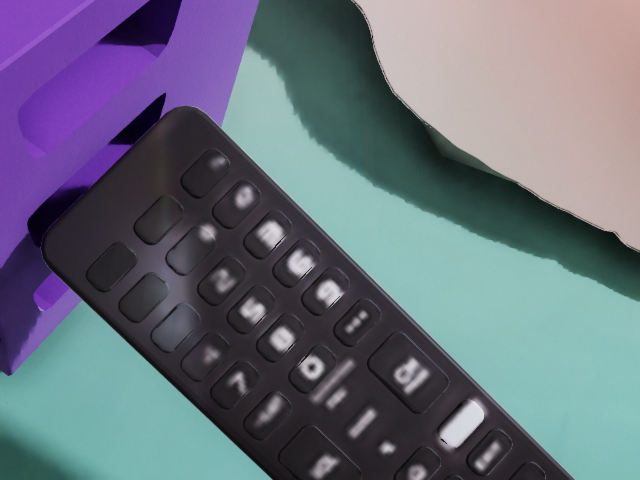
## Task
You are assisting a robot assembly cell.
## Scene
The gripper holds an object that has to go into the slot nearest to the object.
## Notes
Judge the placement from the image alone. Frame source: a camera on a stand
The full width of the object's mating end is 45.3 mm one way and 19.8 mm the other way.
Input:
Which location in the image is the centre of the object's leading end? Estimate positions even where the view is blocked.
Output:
(113, 172)

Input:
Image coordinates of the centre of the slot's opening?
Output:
(100, 173)

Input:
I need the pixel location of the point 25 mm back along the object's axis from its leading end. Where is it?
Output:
(197, 254)

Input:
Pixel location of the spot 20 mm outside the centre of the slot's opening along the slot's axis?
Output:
(170, 223)

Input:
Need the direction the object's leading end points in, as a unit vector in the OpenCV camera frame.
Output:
[-0.71, -0.70, -0.08]

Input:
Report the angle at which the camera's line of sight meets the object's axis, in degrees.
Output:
80

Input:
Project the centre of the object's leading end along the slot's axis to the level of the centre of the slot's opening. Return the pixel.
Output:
(92, 158)

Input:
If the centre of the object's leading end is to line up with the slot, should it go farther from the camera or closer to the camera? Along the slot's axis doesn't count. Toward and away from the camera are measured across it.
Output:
Farther

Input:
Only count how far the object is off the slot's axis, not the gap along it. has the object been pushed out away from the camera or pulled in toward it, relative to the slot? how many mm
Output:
pulled in toward the camera, 10.3 mm

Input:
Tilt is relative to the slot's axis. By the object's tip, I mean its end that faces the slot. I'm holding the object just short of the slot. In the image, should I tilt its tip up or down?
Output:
Down

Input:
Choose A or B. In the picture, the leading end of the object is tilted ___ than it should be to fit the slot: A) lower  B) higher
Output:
B

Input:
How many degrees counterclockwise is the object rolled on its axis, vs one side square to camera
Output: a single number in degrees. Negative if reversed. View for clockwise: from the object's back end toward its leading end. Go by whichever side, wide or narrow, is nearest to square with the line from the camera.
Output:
3

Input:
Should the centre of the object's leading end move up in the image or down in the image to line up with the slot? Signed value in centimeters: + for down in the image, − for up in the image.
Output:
0.18

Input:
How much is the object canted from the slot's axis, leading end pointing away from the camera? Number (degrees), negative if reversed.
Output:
-8

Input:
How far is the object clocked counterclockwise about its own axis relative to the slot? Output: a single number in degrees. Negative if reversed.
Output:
28
